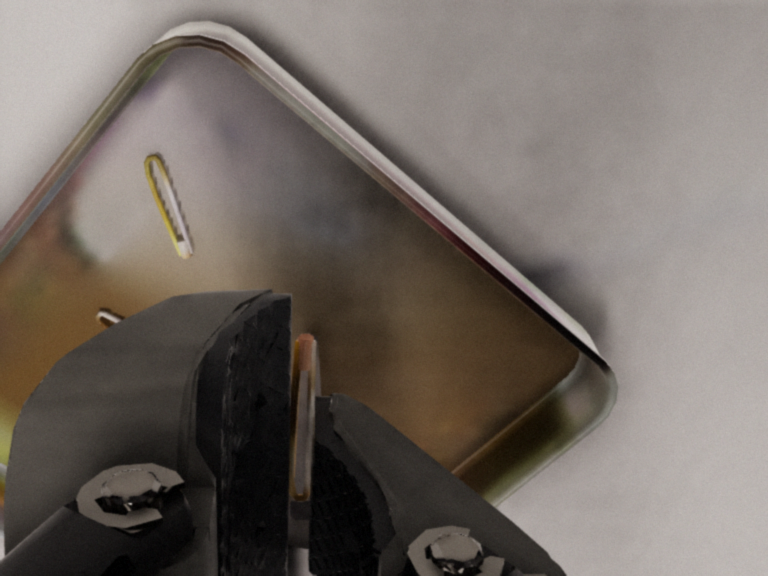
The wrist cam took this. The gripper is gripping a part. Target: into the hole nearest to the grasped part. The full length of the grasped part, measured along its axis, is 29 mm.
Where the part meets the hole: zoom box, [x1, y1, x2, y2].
[170, 310, 400, 540]
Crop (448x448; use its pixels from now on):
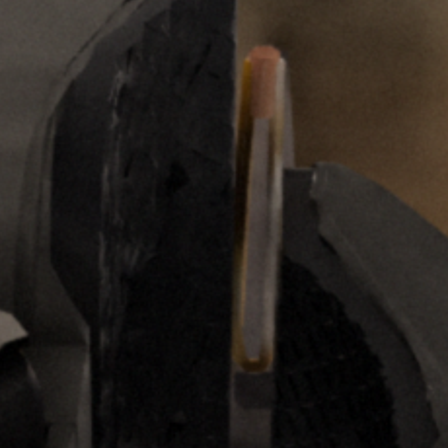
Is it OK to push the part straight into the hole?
Not yet. Tilt the part's rear end 7.8° toward the camera, pivoting on its leading end. Move the part 1.8 mm right and 1.7 mm toward the camera. Then guide it straight in.
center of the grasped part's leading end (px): [252, 372]
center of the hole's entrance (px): [273, 390]
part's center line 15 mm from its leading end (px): [259, 212]
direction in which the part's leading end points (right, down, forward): [-0.07, 0.92, 0.37]
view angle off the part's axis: 53.6°
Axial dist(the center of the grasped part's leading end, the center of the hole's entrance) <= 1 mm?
yes
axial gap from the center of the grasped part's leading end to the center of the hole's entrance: 0.2 mm
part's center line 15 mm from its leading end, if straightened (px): [260, 228]
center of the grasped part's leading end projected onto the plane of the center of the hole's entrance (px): [251, 374]
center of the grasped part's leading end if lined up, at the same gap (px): [273, 388]
